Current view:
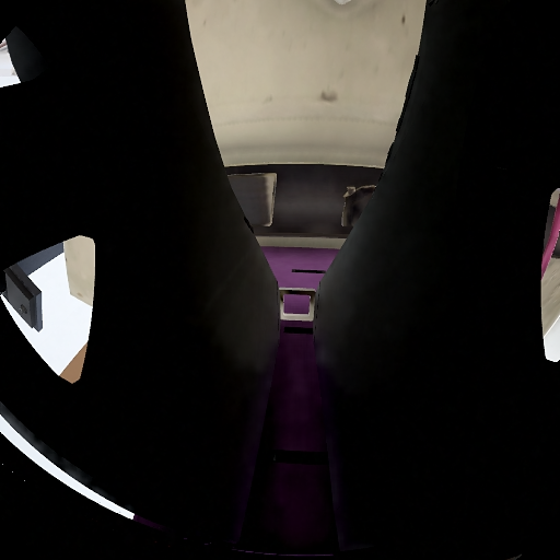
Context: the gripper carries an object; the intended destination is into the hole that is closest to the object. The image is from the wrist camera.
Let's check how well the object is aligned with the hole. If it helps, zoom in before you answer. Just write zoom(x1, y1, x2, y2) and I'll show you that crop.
zoom(250, 240, 360, 350)
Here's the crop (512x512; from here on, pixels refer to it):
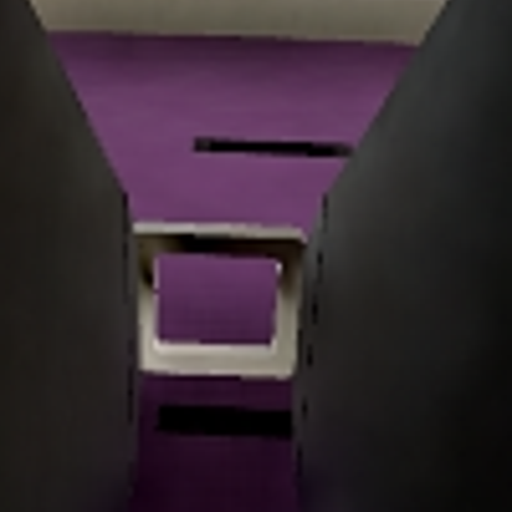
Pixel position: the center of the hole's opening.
(272, 423)
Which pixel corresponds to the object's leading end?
(213, 368)
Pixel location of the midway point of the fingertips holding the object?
(217, 223)
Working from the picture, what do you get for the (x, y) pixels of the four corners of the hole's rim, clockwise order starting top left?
(181, 407), (362, 415), (364, 438), (179, 430)
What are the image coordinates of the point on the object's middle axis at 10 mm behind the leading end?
(217, 266)
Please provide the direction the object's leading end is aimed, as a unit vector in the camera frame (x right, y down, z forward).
[0.00, 0.89, 0.46]
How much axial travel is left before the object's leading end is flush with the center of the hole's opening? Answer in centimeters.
0.31 cm
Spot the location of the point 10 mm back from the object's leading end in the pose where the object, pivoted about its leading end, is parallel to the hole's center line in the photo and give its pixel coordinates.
(216, 268)
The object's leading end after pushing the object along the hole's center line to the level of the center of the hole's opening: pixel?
(212, 398)
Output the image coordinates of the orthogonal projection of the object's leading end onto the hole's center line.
(274, 394)
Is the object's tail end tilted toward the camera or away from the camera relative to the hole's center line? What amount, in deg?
2° away
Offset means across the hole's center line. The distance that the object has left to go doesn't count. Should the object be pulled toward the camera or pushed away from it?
pulled
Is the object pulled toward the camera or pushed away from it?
pushed
